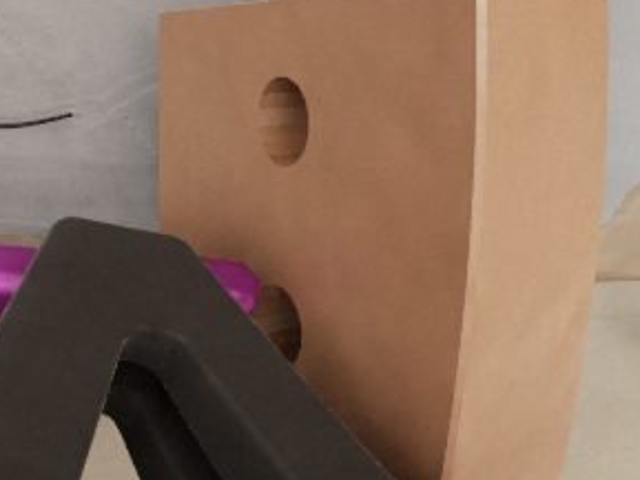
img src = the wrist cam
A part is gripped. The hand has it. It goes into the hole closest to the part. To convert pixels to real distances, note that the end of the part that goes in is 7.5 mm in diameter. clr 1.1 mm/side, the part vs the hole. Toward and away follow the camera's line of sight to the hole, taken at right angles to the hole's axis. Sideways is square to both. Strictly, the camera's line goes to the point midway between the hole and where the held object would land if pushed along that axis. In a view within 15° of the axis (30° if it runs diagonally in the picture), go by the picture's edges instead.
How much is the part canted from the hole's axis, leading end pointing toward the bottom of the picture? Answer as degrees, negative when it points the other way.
8.9

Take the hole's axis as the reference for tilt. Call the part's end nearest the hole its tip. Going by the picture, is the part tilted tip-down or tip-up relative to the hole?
tip-down
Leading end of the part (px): [247, 291]
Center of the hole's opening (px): [276, 325]
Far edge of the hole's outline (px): [254, 328]
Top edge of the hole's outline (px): [268, 283]
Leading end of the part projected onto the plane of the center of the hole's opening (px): [268, 287]
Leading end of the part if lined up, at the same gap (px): [254, 330]
